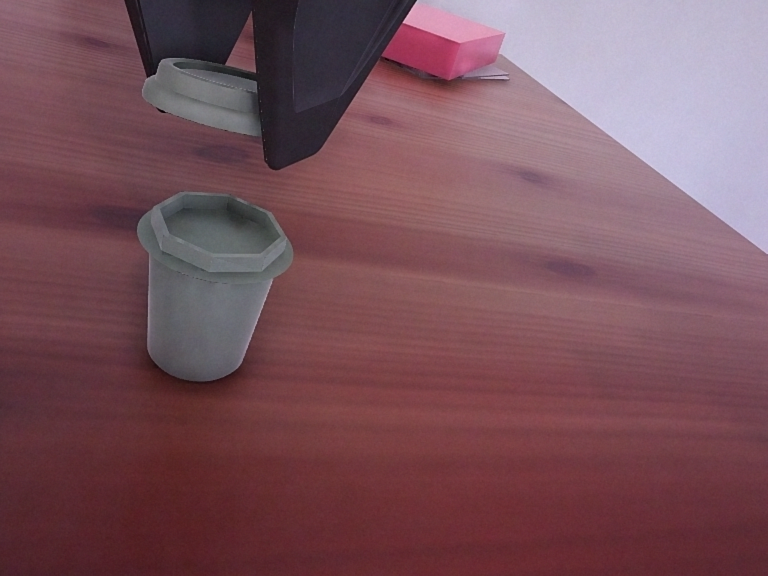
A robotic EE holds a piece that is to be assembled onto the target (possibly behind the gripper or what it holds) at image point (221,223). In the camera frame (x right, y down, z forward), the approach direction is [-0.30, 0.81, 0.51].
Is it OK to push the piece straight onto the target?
Not yet. Tilt the piece's top 9° toward the camera, pivoting on its bottom. Move the piece 1.8 mm right and 0.9 mm away from the camera. Then slide it straight on.
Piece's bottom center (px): (234, 113)
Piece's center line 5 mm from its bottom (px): (238, 89)
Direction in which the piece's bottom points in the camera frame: [-0.25, 0.89, 0.38]
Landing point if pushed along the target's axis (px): (213, 223)
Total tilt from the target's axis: 9°
